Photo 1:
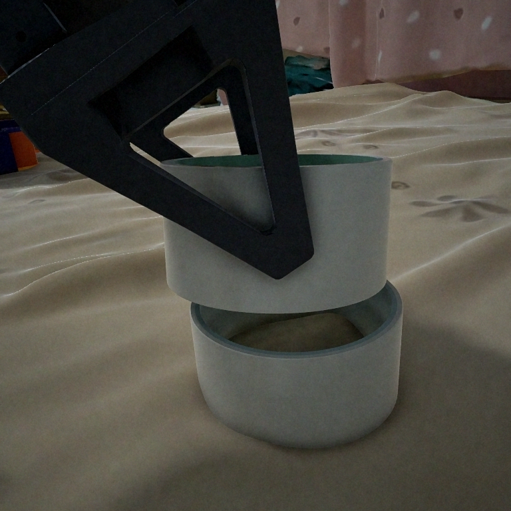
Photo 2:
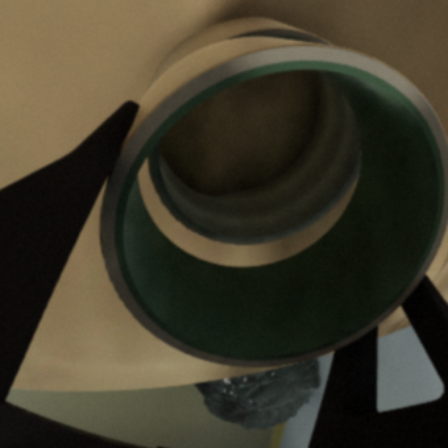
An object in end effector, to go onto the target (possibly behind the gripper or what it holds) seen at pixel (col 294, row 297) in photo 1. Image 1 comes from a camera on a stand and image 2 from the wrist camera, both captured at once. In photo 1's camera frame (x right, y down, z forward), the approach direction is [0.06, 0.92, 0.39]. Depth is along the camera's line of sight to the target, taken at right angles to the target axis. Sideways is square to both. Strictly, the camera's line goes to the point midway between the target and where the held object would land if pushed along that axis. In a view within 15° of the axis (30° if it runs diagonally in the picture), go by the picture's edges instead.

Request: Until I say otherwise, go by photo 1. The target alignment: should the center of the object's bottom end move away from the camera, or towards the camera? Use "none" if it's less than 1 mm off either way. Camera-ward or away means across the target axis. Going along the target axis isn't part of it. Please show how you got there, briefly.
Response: Photo 1: leading end at (275, 274), target at (294, 297)
Photo 2: leading end at (255, 169), target at (269, 148)
Let g be the gap along the axis, d the offset away from photo 1's camera, and s the offset to the right in photo 1
s ≈ -7.1 mm
In photo 1 it looks 9.4 mm out along the axis: 0.88 g + 0.47 d + 0.01 s = 9.4
In photo 2 it looks 2.6 mm out along the axis: 0.52 g - 0.83 d - 0.2 s = 2.6
Solving: g = 8.6 mm, d = 4.0 mm
Answer: towards
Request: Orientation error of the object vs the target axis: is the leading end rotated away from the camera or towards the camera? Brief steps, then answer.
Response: Leading end at (275, 274)
10 mm back along its center line: (275, 250)
If it were straight, that would be at (274, 252)
The difference has a component of 1.5 px away from the camera
At about 0.97 px/mm, that's 1.5 / 0.97 = 1.5 mm
Its rear end leans asin(1.5 / 10) = 9° that way, so its leading end points towards the camera
Answer: towards
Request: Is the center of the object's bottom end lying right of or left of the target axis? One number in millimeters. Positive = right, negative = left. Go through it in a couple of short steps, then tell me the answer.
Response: Leading end at (275, 274), target at (294, 297)
Gap along the axis ≈ 8.6 mm
Pushed straight on, it lands at (276, 293)
Its miss has a component of 17.4 px left
Scale that way ≈ 2.45 px/mm
Offset = 17.4 / 2.45 = 7.1 mm
Answer: -7.1
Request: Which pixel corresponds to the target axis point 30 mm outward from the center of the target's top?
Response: (291, 227)
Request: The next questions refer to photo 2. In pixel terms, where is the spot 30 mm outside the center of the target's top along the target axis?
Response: (303, 190)
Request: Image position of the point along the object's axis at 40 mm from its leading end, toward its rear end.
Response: (290, 226)
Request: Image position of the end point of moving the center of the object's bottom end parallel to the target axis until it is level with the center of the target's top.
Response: (248, 158)
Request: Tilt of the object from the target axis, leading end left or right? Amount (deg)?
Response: 0°
